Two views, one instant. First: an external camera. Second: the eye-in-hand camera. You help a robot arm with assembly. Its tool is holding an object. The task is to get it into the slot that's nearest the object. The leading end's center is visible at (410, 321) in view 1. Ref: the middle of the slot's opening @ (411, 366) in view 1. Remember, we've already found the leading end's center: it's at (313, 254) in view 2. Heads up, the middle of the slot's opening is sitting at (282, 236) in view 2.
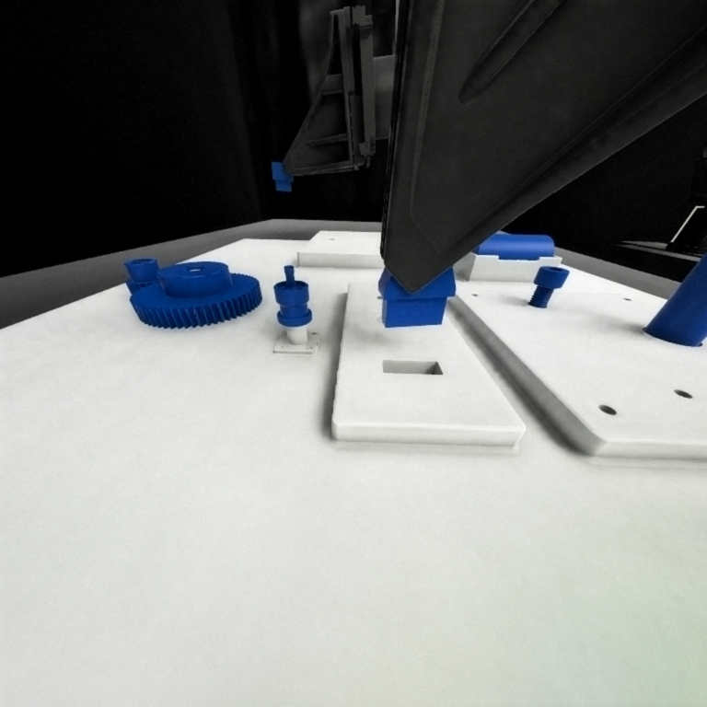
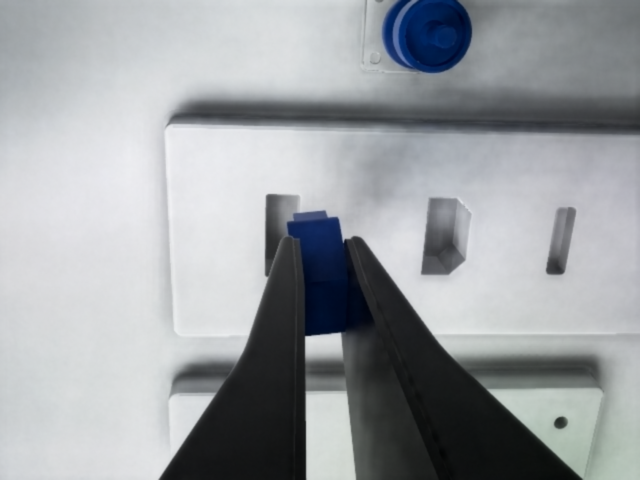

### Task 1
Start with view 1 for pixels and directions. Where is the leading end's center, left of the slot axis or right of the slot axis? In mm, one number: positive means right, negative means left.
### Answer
-2.8
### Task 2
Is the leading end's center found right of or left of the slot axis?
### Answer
Left
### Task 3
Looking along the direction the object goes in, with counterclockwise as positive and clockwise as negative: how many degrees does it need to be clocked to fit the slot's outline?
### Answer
-7°
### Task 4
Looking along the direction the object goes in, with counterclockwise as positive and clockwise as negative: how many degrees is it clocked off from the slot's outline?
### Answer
7°
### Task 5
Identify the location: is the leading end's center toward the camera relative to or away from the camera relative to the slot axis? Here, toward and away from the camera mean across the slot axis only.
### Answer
Away
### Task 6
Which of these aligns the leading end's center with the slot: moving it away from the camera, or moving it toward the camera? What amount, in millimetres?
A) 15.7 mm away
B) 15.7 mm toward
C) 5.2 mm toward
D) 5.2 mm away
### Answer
C
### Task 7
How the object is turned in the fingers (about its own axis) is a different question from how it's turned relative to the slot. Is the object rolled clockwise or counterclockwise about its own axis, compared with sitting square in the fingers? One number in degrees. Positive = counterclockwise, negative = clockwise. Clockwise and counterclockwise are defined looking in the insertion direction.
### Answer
+7
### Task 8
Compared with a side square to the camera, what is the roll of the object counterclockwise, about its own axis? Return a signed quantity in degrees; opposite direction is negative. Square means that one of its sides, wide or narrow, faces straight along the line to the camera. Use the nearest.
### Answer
+20
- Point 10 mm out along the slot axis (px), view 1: (416, 341)
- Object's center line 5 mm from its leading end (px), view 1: (412, 307)
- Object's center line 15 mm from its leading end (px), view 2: (319, 282)
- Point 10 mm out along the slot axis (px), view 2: (283, 253)
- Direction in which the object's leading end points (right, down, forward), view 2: [-0.08, -0.31, 0.95]
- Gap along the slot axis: 13.8 mm
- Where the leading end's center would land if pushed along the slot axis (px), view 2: (308, 231)
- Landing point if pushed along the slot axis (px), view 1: (404, 356)
